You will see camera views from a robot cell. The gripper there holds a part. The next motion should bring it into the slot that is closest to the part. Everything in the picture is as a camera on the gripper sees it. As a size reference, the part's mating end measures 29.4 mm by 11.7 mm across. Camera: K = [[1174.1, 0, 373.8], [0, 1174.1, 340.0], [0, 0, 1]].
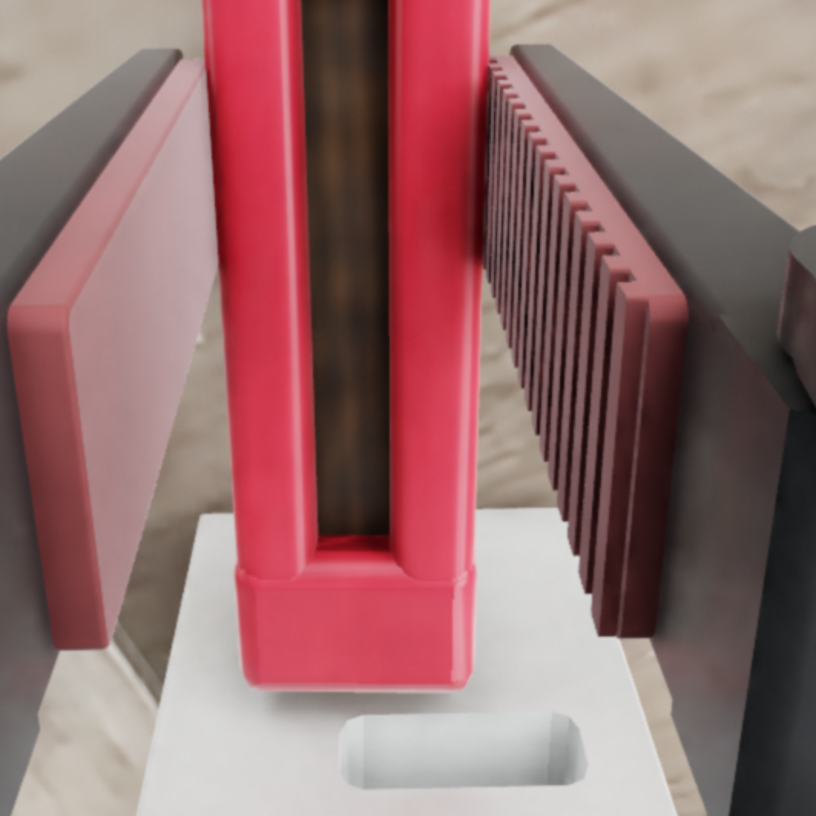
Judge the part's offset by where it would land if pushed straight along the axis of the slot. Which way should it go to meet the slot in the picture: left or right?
Right

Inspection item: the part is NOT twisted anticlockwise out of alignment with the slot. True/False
True

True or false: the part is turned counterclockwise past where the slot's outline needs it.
False

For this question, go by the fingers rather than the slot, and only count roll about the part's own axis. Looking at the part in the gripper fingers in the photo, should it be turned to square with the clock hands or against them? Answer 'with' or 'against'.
against

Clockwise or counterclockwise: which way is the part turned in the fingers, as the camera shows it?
clockwise

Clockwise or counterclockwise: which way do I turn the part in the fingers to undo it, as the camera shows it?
counterclockwise

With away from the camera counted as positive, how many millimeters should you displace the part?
-7.4 mm

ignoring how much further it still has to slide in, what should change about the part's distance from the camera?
make it closer
